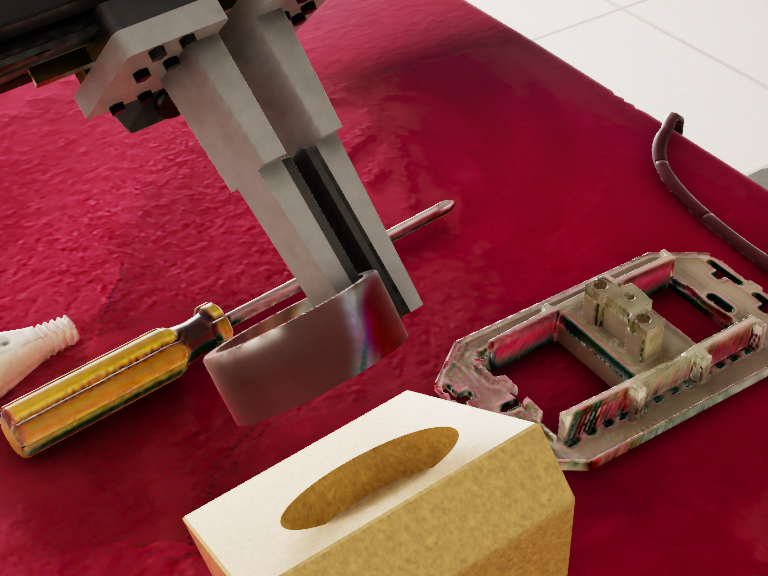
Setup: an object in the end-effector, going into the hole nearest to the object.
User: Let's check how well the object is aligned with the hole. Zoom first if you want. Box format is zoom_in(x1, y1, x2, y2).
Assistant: zoom_in(220, 200, 590, 570)
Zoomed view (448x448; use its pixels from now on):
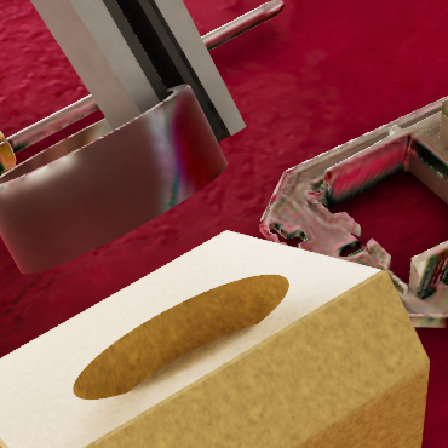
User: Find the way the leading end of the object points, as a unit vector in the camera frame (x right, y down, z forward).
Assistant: [0.45, 0.89, 0.09]
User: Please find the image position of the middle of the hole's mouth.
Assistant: (180, 334)
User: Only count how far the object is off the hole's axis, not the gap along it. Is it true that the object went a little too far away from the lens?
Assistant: Yes
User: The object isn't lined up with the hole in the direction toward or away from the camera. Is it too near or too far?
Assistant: Too far
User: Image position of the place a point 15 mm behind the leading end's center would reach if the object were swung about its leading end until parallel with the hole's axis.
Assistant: (89, 146)
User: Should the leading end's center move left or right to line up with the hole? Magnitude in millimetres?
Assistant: left, 0.5 mm
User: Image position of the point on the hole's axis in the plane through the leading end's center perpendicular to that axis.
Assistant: (123, 219)
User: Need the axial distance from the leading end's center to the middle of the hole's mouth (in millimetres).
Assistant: 25.0 mm
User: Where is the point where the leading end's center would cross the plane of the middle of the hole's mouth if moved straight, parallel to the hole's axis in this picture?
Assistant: (181, 329)
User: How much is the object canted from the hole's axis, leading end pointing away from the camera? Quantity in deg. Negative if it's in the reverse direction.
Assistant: -3
